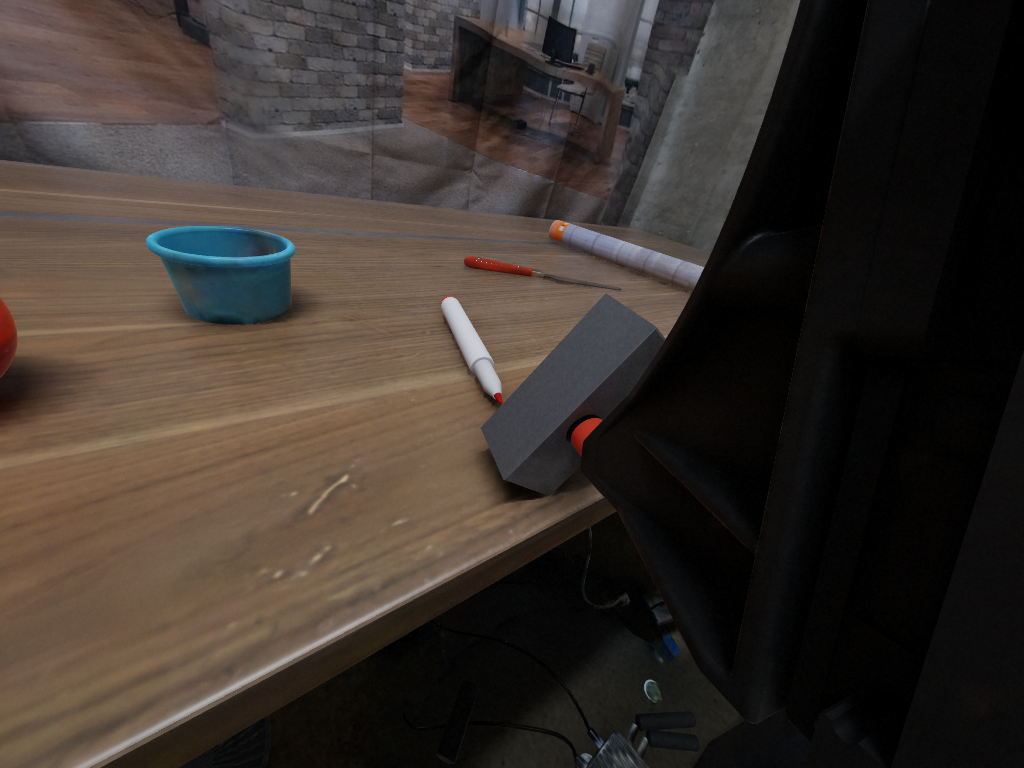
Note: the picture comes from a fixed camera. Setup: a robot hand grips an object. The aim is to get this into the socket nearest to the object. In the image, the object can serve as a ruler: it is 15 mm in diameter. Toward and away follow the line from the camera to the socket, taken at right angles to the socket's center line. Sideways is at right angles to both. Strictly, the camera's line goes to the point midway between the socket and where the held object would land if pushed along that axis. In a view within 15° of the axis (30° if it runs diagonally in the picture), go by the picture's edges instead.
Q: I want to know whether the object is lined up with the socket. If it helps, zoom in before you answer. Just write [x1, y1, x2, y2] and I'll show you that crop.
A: [520, 390, 620, 490]
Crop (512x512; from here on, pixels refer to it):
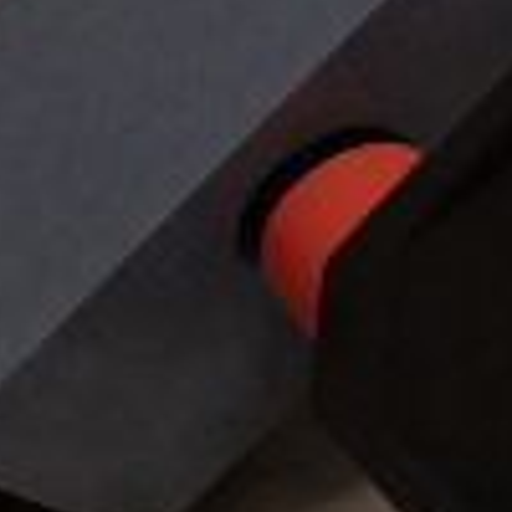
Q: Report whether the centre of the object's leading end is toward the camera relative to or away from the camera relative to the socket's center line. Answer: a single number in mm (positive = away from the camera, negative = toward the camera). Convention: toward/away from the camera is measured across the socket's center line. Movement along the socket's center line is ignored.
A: -1
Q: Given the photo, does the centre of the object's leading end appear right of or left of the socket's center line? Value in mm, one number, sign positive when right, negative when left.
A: 1
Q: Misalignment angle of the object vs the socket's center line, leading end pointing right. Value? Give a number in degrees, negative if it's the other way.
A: 1
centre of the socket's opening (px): [329, 207]
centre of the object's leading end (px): [347, 217]
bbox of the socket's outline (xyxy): [236, 125, 420, 284]
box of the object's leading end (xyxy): [258, 140, 433, 289]
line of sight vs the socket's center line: 54 deg
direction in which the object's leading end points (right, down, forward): [-0.34, -0.57, 0.75]
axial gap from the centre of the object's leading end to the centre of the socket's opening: 2 mm
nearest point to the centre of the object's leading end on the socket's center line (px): [343, 225]
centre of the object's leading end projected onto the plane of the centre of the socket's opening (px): [332, 198]
